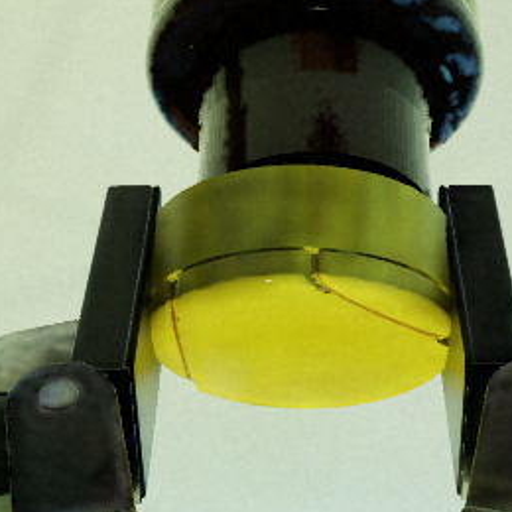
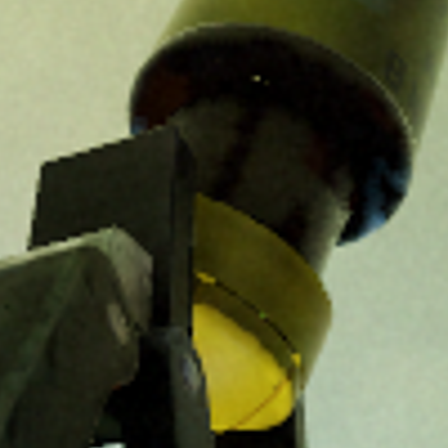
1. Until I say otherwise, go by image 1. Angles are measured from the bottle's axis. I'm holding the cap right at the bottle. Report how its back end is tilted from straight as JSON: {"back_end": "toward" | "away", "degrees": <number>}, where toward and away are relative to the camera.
{"back_end": "away", "degrees": 6}
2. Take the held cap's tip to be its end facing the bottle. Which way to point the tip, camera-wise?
Away from the camera.
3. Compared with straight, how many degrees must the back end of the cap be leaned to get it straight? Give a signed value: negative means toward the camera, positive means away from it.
-6°
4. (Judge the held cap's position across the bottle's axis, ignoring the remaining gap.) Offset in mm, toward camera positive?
1.1 mm
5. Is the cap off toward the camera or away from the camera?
toward the camera
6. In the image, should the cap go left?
No
